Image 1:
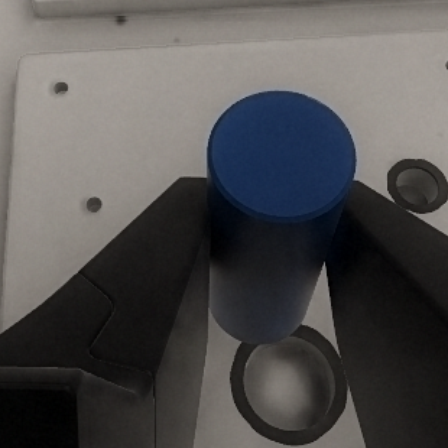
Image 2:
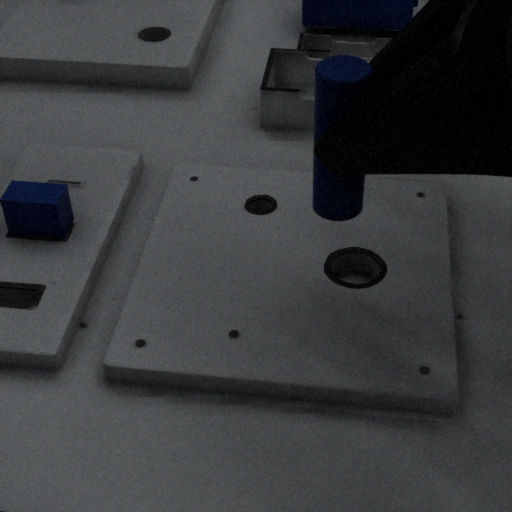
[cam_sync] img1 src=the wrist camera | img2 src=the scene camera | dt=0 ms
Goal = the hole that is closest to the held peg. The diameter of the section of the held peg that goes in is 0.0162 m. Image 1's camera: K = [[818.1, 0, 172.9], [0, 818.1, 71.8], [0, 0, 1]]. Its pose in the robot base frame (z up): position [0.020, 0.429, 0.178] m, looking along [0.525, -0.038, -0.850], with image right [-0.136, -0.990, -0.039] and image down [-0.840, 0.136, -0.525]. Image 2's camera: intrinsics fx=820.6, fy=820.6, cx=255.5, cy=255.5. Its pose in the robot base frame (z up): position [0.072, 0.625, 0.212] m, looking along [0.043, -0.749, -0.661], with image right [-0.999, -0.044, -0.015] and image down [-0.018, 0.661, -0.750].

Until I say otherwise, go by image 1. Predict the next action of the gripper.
Move the held peg 7.0 mm right and 7.2 mm down in the image. Then guide it straight in.

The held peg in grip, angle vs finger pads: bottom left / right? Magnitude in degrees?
1.3° right
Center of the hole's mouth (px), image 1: x=289, y=381
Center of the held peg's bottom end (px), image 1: x=257, y=293
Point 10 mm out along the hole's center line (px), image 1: x=293, y=369
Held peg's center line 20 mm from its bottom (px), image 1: x=264, y=248
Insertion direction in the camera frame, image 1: [0.04, 0.53, 0.85]
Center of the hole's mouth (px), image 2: x=355, y=267
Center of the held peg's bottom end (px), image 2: x=337, y=206
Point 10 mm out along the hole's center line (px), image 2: x=357, y=245
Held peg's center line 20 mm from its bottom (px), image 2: x=339, y=154
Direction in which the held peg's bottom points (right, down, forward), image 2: [0.03, 0.75, 0.66]
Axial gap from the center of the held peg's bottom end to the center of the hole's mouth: 31.6 mm
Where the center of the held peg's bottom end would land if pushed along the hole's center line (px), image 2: x=332, y=278
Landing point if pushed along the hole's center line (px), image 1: x=249, y=342
